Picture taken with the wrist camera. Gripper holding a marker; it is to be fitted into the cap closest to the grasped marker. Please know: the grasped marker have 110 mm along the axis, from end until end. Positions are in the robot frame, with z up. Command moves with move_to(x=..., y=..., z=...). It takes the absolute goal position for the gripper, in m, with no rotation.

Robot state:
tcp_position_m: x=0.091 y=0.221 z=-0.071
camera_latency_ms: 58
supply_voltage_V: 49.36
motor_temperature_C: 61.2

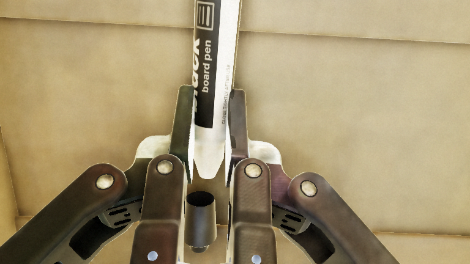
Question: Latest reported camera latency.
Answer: 58 ms
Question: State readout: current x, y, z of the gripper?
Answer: x=0.091 y=0.221 z=-0.071
